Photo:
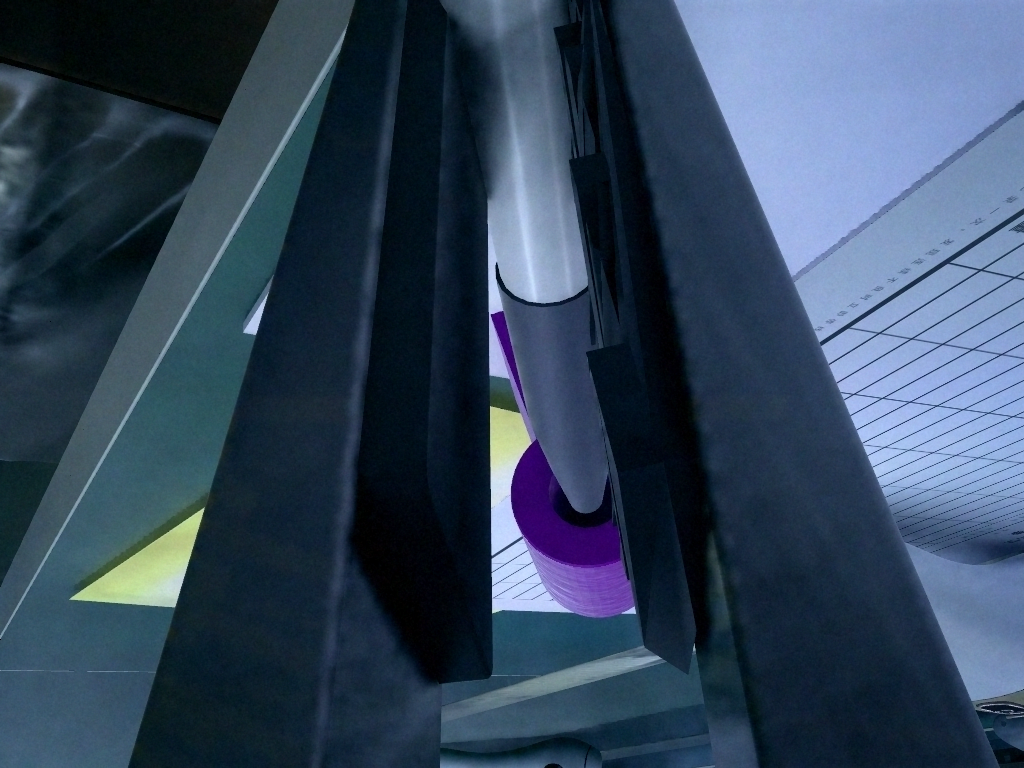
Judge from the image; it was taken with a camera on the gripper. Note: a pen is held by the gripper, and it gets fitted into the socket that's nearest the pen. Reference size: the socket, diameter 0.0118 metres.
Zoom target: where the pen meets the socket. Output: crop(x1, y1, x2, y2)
crop(410, 330, 750, 670)
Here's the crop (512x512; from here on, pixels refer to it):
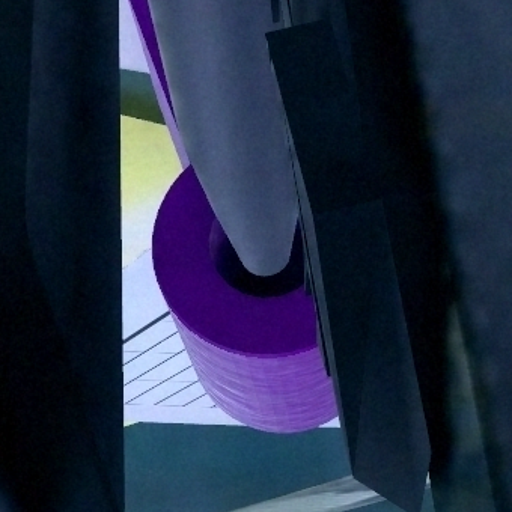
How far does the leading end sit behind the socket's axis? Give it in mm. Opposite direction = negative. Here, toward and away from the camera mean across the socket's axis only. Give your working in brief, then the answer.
Leading end at (265, 255), socket at (266, 241)
Gap along the axis ≈ 14.0 mm
Pushed straight in, it lands at (272, 296)
Its miss has a component of 54.9 px toward the viewer
Scale that way ≈ 9.46 px/mm
Offset = 54.9 / 9.46 = 5.8 mm
Answer: -5.8
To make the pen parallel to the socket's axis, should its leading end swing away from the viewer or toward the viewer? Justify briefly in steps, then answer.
If it were straight, the pen would be seen about 17° from end-on
It's seen about 29° from end-on
Its tail end leans 29 - 17 = 12° away from the viewer, so its leading end points toward the viewer
Answer: away
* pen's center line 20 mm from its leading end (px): (246, 139)
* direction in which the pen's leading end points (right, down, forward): [0.14, 0.57, 0.81]
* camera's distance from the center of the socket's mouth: 15.4 cm
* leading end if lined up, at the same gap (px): (258, 196)
